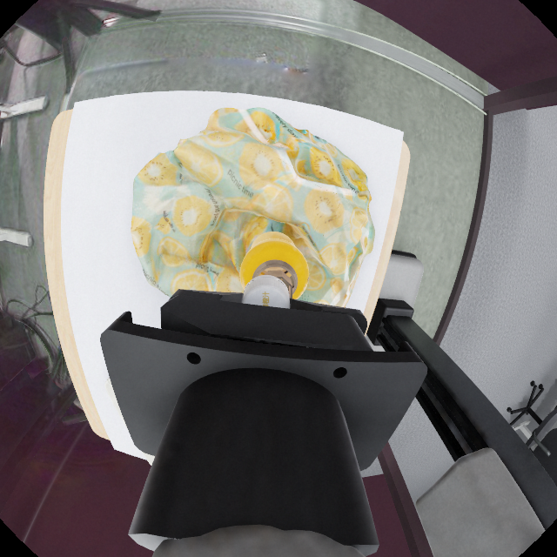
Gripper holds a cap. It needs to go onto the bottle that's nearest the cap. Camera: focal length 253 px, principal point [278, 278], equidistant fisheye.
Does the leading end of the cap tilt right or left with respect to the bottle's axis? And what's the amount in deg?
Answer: 0°
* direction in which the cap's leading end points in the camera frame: [-0.03, -0.34, 0.94]
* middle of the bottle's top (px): [275, 293]
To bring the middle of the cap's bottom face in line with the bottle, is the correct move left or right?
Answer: right
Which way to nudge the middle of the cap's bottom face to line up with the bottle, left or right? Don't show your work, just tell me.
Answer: right
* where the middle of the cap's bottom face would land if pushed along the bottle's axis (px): [266, 292]
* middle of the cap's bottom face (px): [266, 296]
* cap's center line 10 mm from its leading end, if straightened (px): [265, 302]
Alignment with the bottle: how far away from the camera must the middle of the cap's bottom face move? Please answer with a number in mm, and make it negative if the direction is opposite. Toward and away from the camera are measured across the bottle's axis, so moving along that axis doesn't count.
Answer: 1
